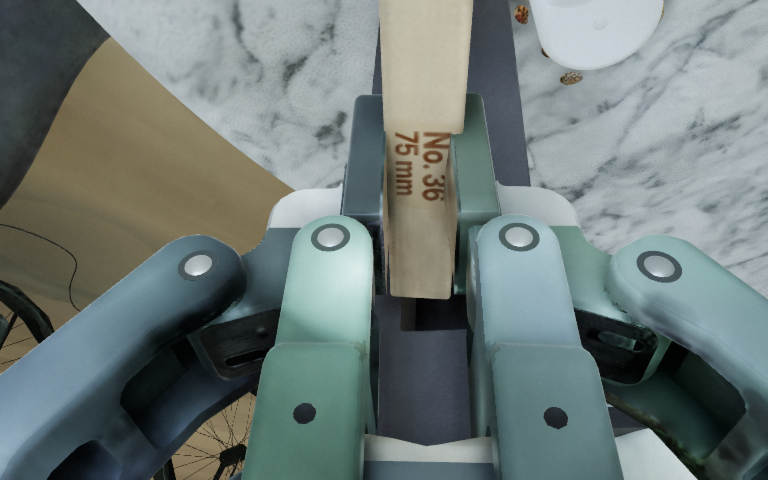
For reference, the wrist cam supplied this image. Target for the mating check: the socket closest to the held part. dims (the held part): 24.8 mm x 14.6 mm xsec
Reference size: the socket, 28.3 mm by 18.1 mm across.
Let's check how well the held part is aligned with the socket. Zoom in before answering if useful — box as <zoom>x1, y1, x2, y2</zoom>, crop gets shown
<zoom>160, 0, 610, 450</zoom>
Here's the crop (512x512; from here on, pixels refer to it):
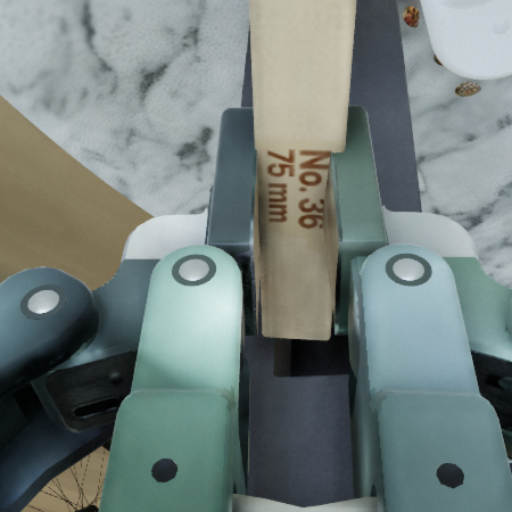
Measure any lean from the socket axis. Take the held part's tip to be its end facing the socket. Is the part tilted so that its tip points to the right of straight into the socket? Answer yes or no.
no
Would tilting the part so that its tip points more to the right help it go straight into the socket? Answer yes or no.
yes
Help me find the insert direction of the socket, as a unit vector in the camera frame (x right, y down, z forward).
[0.20, 0.57, 0.80]
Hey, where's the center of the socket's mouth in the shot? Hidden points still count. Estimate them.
(314, 319)
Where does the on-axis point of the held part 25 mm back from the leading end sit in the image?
(300, 213)
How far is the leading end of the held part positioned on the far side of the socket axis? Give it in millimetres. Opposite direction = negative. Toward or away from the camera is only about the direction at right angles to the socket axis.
3.8
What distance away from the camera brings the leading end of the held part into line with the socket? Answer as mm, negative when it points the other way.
-3.8
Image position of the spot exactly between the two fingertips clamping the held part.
(297, 153)
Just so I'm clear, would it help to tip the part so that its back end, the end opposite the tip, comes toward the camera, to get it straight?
Yes
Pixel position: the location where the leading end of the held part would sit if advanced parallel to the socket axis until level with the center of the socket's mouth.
(301, 308)
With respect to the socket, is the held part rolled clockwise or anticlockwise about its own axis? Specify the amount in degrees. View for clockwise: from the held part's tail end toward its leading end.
1° clockwise
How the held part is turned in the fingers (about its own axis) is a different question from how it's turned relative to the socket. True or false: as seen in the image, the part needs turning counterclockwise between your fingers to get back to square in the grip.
True
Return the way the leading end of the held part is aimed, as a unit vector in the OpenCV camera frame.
[0.03, 0.70, 0.71]
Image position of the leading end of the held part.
(298, 298)
